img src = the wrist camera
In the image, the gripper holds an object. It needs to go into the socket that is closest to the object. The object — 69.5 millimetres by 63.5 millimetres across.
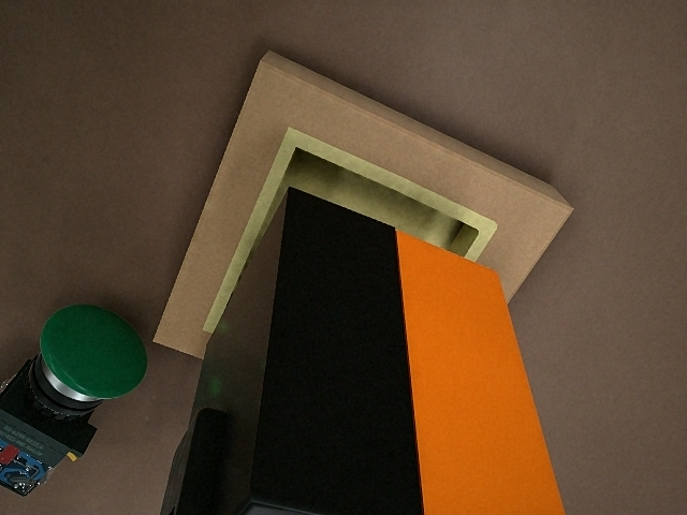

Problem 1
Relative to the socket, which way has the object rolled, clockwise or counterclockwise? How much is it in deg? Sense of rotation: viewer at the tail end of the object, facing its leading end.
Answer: 1° clockwise
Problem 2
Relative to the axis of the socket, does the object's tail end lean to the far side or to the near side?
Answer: Far side
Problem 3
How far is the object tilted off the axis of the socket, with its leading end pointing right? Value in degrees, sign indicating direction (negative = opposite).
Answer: 1
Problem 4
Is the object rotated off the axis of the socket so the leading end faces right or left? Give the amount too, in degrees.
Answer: 1° right
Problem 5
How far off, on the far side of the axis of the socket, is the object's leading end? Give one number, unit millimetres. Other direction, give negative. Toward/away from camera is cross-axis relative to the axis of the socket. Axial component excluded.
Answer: -3.5
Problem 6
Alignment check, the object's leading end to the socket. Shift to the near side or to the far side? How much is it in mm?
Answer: 3.5 mm to the far side
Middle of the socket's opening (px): x=344, y=278
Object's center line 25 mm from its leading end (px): x=342, y=375
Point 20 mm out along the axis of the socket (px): x=344, y=310
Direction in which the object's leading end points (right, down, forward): [0.00, -0.68, 0.73]
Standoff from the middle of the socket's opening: 23.2 mm
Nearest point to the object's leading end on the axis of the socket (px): x=344, y=316
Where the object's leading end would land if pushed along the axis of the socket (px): x=342, y=269
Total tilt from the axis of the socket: 16°
